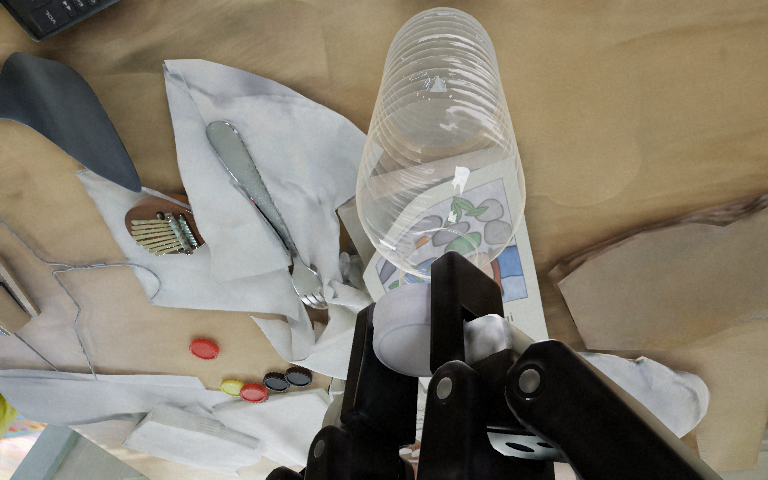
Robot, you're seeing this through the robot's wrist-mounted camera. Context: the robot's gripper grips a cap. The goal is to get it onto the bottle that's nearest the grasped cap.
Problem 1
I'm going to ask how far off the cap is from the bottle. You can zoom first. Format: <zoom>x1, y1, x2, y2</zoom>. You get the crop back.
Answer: <zoom>330, 210, 530, 410</zoom>
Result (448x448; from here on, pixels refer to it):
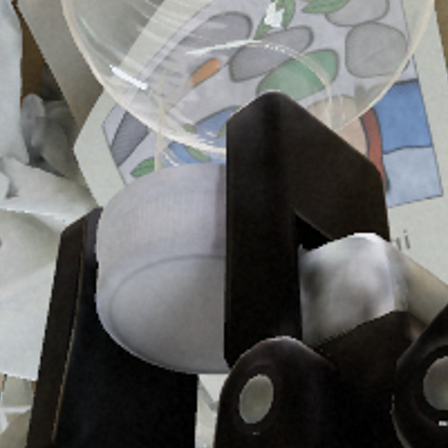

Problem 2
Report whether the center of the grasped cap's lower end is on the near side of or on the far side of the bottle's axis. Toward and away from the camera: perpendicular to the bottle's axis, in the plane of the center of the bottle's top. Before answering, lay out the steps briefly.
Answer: Leading end at (208, 238), bottle at (243, 123)
Gap along the axis ≈ 18.7 mm
Pushed straight on, it lands at (212, 136)
Its miss has a component of 13.7 px to the far side
Scale that way ≈ 5.13 px/mm
Offset = 13.7 / 5.13 = 2.7 mm
So: far side

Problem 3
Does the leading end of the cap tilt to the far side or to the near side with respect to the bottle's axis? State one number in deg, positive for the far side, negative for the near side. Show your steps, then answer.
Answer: If it were straight, the cap would be seen about 50° from end-on
It's seen about 51° from end-on
Its back end leans 51 - 50 = 1° to the far side, so its leading end points to the near side
So: -1

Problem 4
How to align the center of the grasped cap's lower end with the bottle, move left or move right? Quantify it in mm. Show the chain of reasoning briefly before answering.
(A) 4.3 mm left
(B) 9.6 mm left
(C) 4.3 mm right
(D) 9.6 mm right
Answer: Leading end at (208, 238), bottle at (243, 123)
Gap along the axis ≈ 18.7 mm
Pushed straight on, it lands at (212, 136)
Its miss has a component of 31.0 px left
Scale that way ≈ 7.16 px/mm
Offset = 31.0 / 7.16 = 4.3 mm
So: C

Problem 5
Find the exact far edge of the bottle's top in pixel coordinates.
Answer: (241, 191)

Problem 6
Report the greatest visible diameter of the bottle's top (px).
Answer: 199 px

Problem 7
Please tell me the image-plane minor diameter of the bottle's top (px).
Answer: 143 px

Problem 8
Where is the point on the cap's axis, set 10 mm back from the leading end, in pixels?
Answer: (207, 303)

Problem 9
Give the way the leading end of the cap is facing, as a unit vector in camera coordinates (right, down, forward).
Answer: [0.08, -0.66, 0.75]

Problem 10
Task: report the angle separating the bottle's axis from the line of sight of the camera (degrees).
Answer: 44 deg

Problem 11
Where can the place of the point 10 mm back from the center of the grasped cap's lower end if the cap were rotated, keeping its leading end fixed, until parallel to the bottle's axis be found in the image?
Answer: (205, 302)
